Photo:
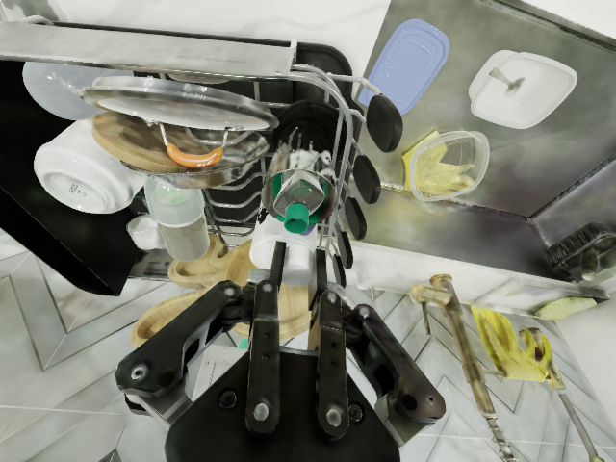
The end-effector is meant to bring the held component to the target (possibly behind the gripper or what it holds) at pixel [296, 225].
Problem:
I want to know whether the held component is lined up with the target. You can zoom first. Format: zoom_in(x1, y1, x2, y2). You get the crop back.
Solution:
zoom_in(240, 180, 360, 300)
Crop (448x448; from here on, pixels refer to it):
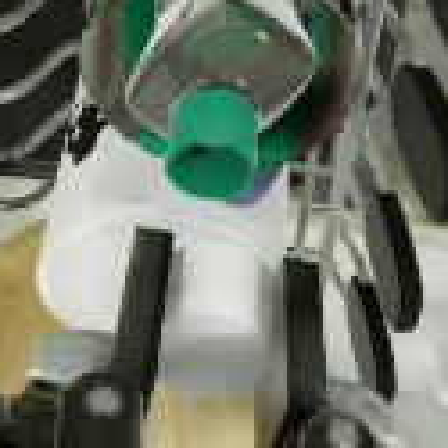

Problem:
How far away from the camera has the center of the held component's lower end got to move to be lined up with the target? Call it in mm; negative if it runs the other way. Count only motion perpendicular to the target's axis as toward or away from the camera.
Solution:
6

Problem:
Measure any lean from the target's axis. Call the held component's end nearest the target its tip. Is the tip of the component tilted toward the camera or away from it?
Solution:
away

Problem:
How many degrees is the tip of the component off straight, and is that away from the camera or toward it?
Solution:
11°, away from the camera
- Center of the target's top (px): (210, 171)
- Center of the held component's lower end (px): (211, 285)
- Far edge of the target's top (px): (208, 200)
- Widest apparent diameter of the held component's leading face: 121 px
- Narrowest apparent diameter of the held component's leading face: 86 px
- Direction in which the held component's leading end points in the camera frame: [-0.01, -0.63, 0.78]
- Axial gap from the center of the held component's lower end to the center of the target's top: 35 mm
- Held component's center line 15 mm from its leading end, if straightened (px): (205, 353)
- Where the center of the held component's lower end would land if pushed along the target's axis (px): (222, 153)
